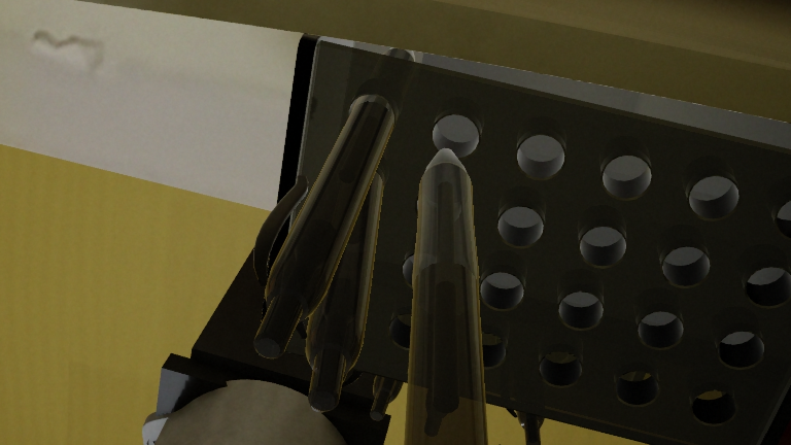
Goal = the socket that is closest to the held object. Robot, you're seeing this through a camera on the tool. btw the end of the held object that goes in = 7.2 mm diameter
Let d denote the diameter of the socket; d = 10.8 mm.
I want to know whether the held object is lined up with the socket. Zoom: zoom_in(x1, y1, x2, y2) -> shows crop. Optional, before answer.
zoom_in(370, 20, 540, 190)
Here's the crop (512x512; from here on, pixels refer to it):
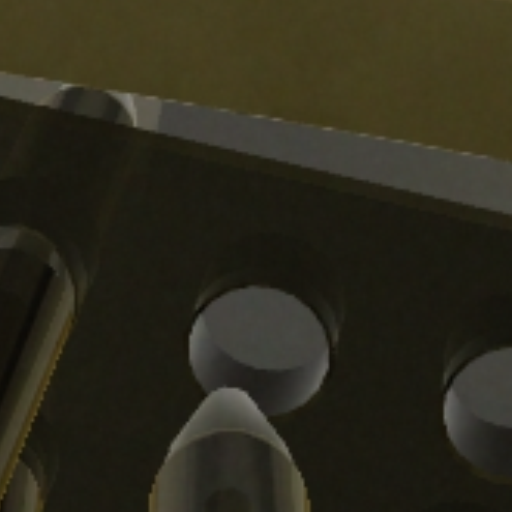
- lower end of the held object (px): [228, 406]
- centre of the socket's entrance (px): [258, 353]
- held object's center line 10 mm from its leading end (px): [228, 464]
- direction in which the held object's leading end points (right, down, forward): [0.05, -0.46, 0.89]
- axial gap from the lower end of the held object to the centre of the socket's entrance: 19.5 mm
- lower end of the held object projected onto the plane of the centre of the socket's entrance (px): [255, 308]
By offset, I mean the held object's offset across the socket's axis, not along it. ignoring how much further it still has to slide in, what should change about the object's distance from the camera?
make it farther
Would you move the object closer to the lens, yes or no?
No
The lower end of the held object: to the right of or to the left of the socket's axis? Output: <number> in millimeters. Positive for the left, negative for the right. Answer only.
1.1
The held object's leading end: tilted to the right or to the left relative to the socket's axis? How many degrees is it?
6.2° left
